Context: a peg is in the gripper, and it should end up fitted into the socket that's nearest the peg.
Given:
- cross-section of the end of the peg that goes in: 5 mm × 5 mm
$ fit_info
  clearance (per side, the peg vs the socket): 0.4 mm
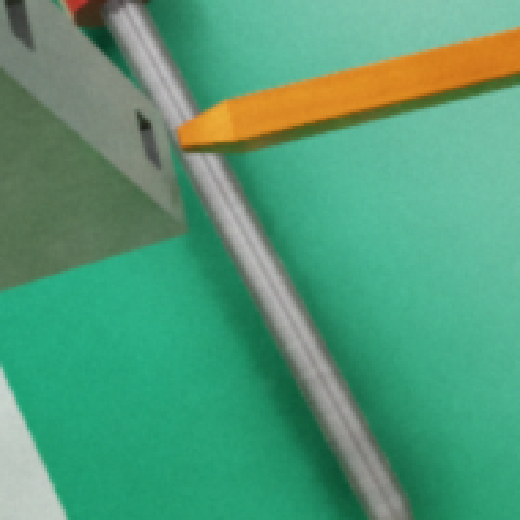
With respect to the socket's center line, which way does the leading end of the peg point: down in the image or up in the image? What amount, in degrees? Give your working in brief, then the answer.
Leading end at (178, 140)
30 mm back along its center line: (449, 73)
If it were straight, that would be at (445, 55)
The difference has a component of 18.7 px down in the image
At about 9.44 px/mm, that's 18.7 / 9.44 = 2.0 mm
Its rear end leans asin(2.0 / 30) = 4° that way, so its leading end points up in the image
Answer: 4° up

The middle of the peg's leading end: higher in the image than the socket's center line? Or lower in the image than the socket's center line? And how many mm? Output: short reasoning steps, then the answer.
Leading end at (178, 140), socket at (148, 140)
Gap along the axis ≈ 2.8 mm
Pushed straight in, it lands at (155, 148)
Its miss has a component of 9.2 px down in the image
Scale that way ≈ 9.36 px/mm
Offset = 9.2 / 9.36 = 1.0 mm
Answer: 1.0 mm lower

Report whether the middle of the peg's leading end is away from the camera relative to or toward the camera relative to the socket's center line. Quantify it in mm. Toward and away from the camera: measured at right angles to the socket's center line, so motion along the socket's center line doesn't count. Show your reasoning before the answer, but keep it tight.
Leading end at (178, 140), socket at (148, 140)
Gap along the axis ≈ 2.8 mm
Pushed straight in, it lands at (155, 148)
Its miss has a component of 3.5 px away from the camera
Scale that way ≈ 2.02 px/mm
Offset = 3.5 / 2.02 = 1.7 mm
Answer: 1.7 mm away

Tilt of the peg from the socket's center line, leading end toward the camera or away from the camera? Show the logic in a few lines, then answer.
If it were straight, the peg would be seen about 78° from end-on
It's seen about 86° from end-on
Its rear end leans 86 - 78 = 8° away from the camera, so its leading end points toward the camera
Answer: Toward

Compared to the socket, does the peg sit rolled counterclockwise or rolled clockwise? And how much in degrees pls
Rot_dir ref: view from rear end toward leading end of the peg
Unclear from this view: somewhere between 3° clockwise and 25° counterclockwise. I'd look again from closer, or from another side.

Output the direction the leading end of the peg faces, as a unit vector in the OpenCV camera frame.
[-0.97, 0.24, 0.01]
